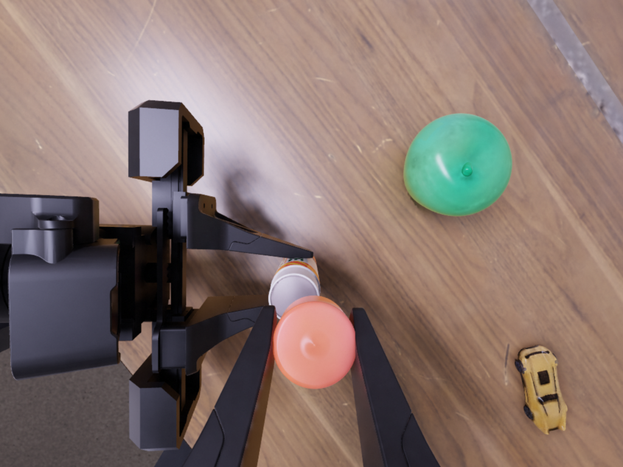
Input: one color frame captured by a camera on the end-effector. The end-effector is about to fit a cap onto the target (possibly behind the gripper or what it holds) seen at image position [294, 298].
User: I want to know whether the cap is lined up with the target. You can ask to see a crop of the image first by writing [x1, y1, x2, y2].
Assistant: [250, 260, 390, 400]
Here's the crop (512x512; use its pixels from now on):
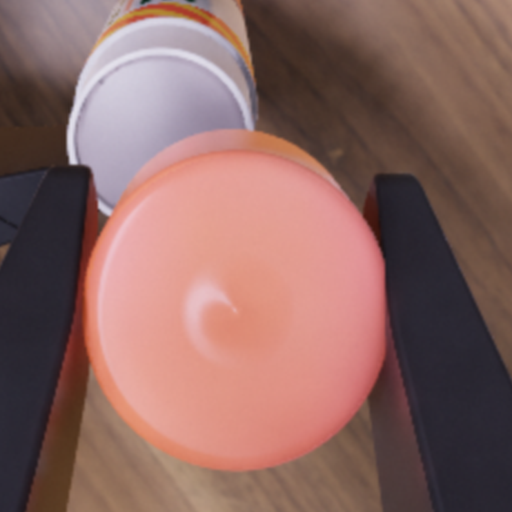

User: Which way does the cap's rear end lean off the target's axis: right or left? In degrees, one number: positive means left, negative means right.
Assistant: 1

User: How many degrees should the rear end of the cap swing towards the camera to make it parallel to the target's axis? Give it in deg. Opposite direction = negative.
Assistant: -11

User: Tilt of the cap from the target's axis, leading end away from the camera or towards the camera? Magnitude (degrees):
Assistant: away, 11°

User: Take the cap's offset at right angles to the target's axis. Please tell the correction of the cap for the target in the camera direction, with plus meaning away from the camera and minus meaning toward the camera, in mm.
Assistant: -4.4 mm

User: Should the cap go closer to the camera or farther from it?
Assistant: Closer

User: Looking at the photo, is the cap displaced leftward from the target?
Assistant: No

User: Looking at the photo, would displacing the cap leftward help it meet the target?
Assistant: Yes

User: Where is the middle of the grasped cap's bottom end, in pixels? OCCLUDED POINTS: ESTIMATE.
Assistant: (232, 259)

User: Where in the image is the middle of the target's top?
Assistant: (161, 140)

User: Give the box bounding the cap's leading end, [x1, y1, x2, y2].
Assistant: [104, 128, 361, 392]

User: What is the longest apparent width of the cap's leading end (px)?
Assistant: 264 px

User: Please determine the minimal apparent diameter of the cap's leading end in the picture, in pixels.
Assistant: 255 px

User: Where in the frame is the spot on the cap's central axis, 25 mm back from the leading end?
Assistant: (237, 311)

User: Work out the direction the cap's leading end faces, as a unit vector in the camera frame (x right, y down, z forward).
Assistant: [-0.01, 0.12, 0.99]

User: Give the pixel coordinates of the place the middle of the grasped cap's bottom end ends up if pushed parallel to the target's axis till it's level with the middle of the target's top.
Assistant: (227, 175)

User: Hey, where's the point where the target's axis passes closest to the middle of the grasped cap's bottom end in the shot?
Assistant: (150, 216)

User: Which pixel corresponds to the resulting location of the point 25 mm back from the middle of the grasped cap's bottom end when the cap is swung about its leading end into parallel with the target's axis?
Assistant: (239, 368)
